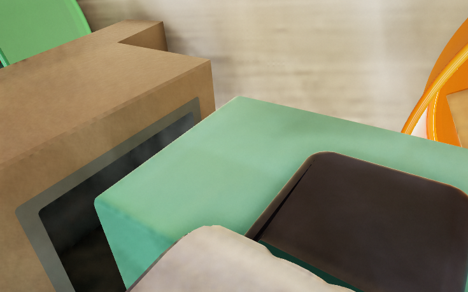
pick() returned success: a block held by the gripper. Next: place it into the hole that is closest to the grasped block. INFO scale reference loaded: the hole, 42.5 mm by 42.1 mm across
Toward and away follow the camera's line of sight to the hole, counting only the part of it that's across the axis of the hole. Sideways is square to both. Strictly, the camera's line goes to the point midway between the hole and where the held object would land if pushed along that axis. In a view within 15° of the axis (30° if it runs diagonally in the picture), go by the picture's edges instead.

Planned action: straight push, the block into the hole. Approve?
Not yet. Shift the block 6.6 mm toward the bottom of the picture and 7.8 mm away from the viewer. Then slide it straight in.
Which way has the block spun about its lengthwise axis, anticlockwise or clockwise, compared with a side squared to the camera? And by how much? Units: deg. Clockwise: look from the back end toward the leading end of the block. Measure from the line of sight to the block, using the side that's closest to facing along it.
Clockwise, 35°
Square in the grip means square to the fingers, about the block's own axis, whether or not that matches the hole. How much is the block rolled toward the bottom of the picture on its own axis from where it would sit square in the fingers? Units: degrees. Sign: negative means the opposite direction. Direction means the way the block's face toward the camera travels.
-1
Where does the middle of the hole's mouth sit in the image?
[148, 220]
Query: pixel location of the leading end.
[188, 207]
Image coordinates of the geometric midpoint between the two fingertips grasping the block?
[374, 227]
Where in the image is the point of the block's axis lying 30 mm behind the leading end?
[317, 268]
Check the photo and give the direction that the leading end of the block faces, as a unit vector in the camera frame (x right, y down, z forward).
[-0.83, -0.26, 0.50]
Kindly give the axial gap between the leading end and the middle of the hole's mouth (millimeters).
14.1 mm
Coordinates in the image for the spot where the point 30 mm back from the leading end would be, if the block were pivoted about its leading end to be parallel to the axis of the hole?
[319, 267]
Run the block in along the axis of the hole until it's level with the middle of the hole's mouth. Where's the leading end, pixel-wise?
[143, 186]
